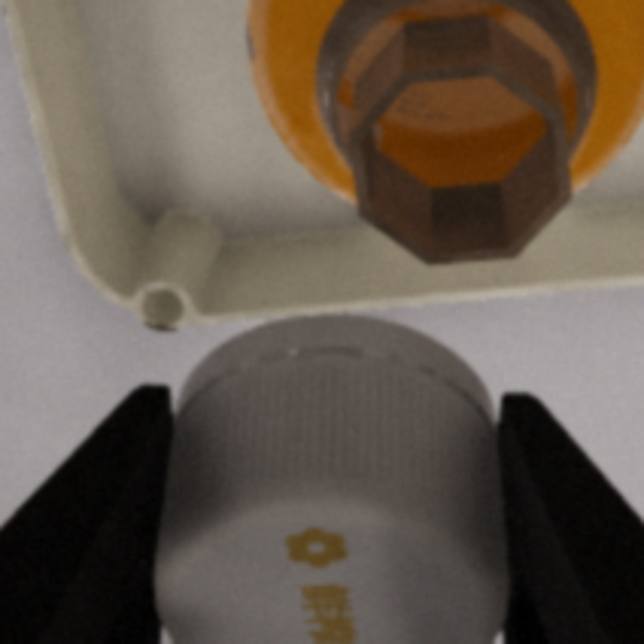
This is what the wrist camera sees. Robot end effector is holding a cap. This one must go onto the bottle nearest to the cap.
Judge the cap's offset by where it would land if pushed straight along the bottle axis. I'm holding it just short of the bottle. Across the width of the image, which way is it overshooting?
To the left.
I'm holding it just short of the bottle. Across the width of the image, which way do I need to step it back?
To the right.
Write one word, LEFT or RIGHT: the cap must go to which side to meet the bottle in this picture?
RIGHT
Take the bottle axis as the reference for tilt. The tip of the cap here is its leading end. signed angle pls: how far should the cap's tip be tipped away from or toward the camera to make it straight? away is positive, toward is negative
+13°
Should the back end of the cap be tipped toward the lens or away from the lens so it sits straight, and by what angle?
Toward the lens, 13°
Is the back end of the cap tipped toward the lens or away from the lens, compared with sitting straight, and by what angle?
Away from the lens, 13°
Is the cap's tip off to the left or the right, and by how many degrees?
The left, 3°
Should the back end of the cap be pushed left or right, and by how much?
Left, 3°
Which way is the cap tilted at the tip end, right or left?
Left
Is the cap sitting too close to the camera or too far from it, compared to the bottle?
Too far
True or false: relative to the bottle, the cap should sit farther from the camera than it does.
False
